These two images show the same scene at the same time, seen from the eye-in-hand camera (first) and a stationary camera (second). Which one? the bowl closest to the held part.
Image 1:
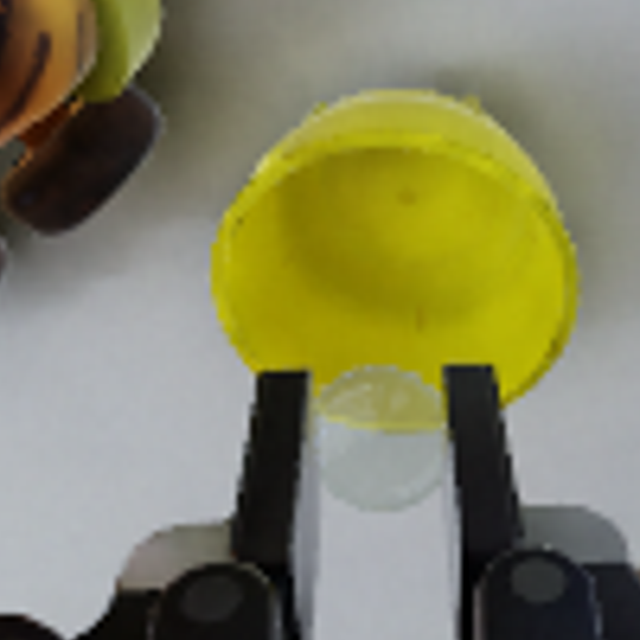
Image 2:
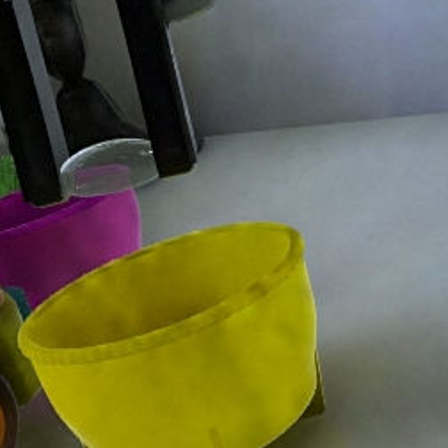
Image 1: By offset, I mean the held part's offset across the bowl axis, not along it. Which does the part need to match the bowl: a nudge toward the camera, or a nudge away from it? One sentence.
It needs a nudge toward the camera.

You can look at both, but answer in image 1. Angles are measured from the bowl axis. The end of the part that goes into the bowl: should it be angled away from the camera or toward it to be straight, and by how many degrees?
Toward the camera, 25°

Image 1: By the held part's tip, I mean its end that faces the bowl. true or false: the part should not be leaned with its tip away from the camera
true

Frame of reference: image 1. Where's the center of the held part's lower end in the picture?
(381, 434)

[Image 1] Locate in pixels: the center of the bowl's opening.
(395, 299)

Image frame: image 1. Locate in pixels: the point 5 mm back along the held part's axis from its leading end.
(381, 445)

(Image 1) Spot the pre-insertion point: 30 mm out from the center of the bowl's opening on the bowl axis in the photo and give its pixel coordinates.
(378, 429)

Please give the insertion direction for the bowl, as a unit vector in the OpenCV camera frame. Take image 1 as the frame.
[0.00, -0.56, 0.83]

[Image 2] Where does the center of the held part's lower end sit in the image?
(116, 183)

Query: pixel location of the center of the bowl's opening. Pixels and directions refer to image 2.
(159, 281)

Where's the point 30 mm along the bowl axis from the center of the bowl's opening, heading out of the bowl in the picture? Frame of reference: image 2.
(108, 140)

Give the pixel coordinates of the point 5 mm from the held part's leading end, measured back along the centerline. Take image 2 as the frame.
(110, 157)

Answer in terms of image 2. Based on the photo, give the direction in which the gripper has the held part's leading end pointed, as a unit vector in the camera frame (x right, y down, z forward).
[0.24, 0.94, -0.24]

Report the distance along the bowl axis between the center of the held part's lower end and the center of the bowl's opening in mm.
23.0 mm

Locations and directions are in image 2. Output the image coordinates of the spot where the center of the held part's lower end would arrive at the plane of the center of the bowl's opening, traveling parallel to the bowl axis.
(156, 294)

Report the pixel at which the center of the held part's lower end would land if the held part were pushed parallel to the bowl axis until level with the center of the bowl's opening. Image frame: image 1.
(393, 336)

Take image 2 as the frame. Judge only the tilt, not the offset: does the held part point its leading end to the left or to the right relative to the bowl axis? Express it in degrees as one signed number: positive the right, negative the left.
-7
